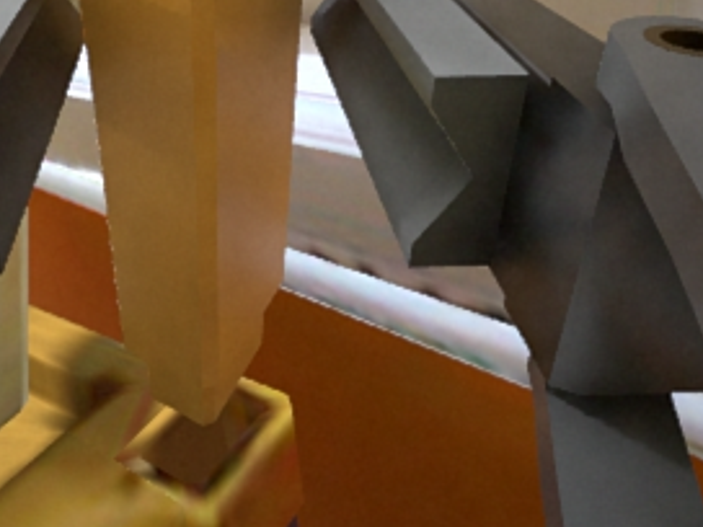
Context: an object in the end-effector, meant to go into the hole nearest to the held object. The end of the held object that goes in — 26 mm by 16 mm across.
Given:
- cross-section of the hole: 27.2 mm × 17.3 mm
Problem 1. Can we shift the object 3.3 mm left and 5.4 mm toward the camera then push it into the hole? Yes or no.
No. Swing the object's upper end 5° left and 18° away from the camera, pivoting on its leading end. Twist it 7° clockwise, as seen from its upper end. Then make that move, and push it straight in.

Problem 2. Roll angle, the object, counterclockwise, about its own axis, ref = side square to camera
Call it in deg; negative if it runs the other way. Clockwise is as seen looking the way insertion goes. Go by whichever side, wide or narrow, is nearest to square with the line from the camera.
-31
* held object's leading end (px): [207, 364]
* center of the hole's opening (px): [203, 429]
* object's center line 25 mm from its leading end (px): [205, 289]
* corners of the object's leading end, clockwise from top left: [205, 309], [265, 336], [210, 429], [145, 394]
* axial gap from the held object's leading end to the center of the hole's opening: 12.2 mm
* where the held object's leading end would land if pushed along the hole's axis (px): [215, 409]
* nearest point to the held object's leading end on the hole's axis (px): [195, 383]
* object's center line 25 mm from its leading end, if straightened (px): [190, 266]
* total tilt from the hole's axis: 19°
